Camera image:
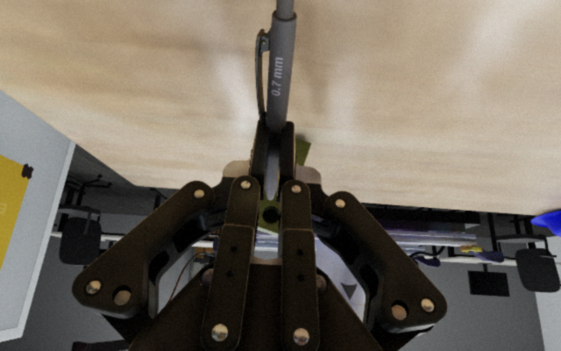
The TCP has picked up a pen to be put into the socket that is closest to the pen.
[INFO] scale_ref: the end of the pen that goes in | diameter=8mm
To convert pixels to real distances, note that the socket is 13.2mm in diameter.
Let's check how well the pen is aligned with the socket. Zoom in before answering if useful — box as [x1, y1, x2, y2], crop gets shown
[210, 170, 310, 270]
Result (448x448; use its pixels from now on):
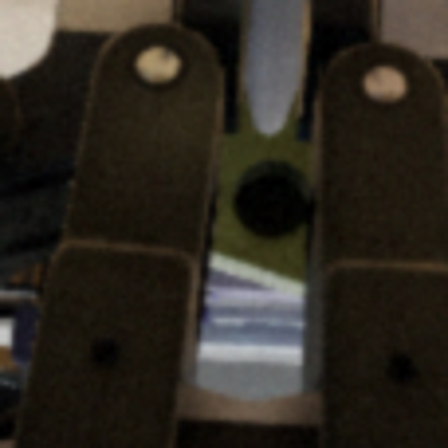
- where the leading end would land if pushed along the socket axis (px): [264, 154]
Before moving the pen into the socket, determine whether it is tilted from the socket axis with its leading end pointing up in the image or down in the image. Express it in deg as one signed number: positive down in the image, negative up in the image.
+18
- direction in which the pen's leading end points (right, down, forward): [-0.05, 0.57, 0.82]
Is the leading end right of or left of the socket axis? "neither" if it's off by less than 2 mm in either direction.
neither
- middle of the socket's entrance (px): [272, 198]
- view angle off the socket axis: 10 degrees
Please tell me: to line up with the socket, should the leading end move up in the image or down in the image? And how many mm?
down, 7.6 mm
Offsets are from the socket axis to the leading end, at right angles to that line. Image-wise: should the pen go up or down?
Down
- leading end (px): [268, 124]
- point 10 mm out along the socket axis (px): [274, 187]
